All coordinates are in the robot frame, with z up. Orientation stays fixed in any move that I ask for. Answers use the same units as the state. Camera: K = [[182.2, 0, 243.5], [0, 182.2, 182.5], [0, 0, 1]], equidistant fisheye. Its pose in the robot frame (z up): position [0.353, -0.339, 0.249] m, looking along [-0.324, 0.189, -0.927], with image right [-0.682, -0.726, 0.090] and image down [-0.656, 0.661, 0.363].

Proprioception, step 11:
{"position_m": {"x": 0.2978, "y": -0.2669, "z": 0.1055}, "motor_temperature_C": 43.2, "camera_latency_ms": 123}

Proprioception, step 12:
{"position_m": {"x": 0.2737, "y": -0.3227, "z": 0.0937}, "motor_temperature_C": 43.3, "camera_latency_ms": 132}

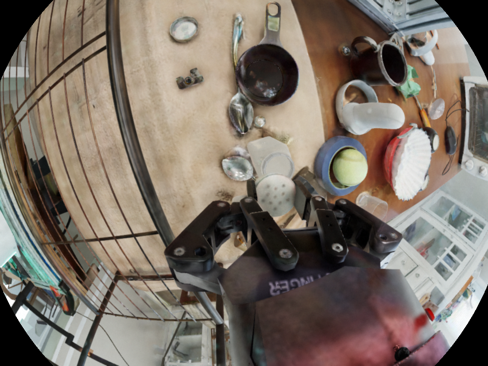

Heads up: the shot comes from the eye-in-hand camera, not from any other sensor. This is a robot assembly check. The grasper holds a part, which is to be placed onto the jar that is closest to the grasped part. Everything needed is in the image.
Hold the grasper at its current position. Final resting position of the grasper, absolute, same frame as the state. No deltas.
{"x": 0.2737, "y": -0.3227, "z": 0.0937}

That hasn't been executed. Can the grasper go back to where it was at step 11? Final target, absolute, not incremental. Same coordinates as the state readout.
{"x": 0.2978, "y": -0.2669, "z": 0.1055}

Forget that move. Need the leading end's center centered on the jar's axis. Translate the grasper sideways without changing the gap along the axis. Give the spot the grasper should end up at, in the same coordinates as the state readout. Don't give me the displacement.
{"x": 0.2759, "y": -0.3426, "z": 0.0937}
